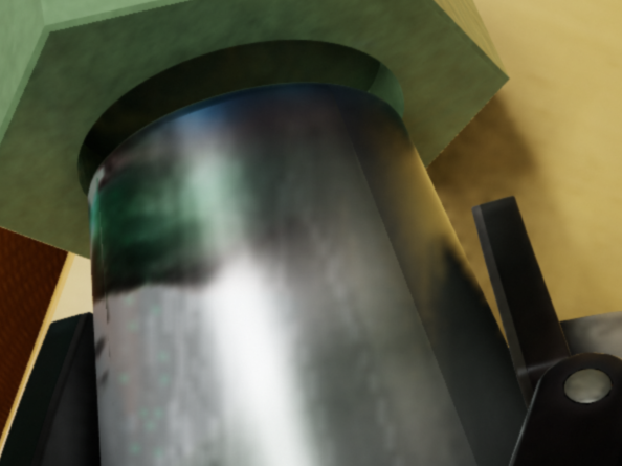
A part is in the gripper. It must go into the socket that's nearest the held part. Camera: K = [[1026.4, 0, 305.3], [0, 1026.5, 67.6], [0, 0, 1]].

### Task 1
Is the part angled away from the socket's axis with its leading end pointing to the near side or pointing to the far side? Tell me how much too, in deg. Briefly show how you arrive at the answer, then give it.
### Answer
If it were straight, the part would be seen about 59° from end-on
It's seen about 65° from end-on
Its rear end leans 65 - 59 = 6° to the far side, so its leading end points to the near side
=> 6° to the near side
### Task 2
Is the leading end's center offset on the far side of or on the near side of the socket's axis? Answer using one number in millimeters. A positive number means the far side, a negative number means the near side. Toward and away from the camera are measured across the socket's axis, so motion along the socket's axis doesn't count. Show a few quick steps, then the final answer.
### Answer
Leading end at (247, 160), socket at (245, 146)
Gap along the axis ≈ 2.9 mm
Pushed straight in, it lands at (243, 146)
Its miss has a component of 1.1 px to the near side
Scale that way ≈ 3.12 px/mm
Offset = 1.1 / 3.12 = 0.4 mm
=> -0.4
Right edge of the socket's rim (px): (404, 103)
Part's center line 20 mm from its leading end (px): (275, 272)
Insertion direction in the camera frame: [-0.25, -0.78, 0.57]
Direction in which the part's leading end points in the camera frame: [-0.25, -0.84, 0.49]
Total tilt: 6°
